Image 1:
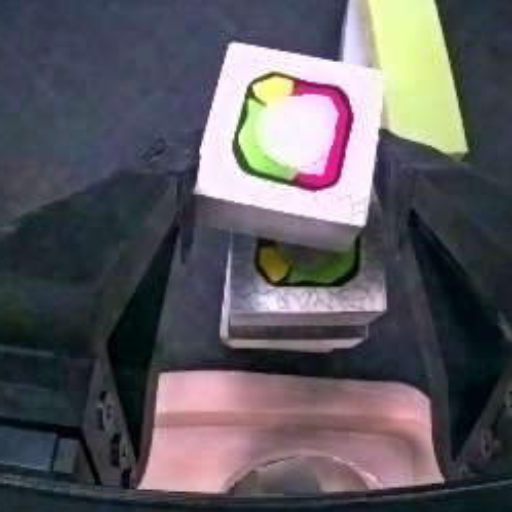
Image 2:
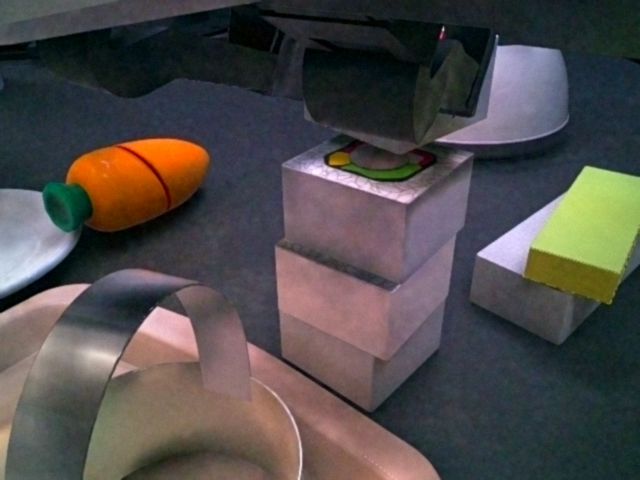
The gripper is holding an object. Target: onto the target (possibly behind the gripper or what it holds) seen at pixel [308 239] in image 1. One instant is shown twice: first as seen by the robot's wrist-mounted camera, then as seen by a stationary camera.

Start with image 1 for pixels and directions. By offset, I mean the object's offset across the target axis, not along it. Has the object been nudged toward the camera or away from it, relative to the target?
Away from it
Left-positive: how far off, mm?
9.9 mm
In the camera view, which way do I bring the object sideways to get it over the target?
To the right
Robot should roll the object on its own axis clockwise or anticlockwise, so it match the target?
anticlockwise
